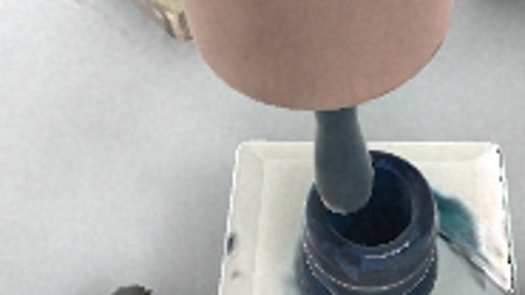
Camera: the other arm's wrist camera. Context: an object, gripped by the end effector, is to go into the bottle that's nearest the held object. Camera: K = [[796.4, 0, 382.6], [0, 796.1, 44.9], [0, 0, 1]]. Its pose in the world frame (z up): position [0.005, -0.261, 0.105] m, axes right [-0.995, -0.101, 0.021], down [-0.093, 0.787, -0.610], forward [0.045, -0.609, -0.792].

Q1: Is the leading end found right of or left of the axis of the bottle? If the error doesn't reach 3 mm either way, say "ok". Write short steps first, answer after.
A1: Leading end at (346, 195), bottle at (370, 202)
Gap along the axis ≈ 2.0 mm
Pushed straight in, it lands at (346, 206)
Its miss has a component of 23.9 px left
Scale that way ≈ 11.55 px/mm
Offset = 23.9 / 11.55 = 2.1 mm
Final answer: ok

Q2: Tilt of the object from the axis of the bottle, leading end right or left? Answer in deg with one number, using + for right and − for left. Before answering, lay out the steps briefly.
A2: Leading end at (346, 195)
20 mm back along its center line: (328, 53)
If it were straight, that would be at (341, 52)
The difference has a component of 13.3 px left
At about 15.52 px/mm, that's 13.3 / 15.52 = 0.9 mm
Its rear end leans asin(0.9 / 20) = 3° that way, so its leading end points right
Final answer: +3

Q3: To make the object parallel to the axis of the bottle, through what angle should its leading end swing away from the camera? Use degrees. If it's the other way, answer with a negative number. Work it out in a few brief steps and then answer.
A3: If it were straight, the object would be seen about 27° from end-on
It's seen about 27° from end-on
Its rear end leans 27 - 27 = 0°
Final answer: 0

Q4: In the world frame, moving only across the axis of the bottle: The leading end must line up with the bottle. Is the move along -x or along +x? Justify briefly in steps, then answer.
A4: Move right ≈ 2.1 mm, along [-0.99, -0.13, 0.00]
Move farther from the camera ≈ 0.4 mm, along [0.13, -0.99, 0.00]
x: 2.1 × -0.99 + 0.4 × 0.13 = -2.0 mm
Final answer: -x

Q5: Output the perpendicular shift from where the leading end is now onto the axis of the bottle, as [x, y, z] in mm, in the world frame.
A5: [-2.0, -0.6, 0.0]

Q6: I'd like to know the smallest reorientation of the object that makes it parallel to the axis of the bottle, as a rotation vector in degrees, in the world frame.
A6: [0, -2, 0]

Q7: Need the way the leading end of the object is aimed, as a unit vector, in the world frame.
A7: [-0.04, -0.01, -1.00]

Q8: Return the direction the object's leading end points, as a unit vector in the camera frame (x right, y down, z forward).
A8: [0.02, 0.61, 0.79]
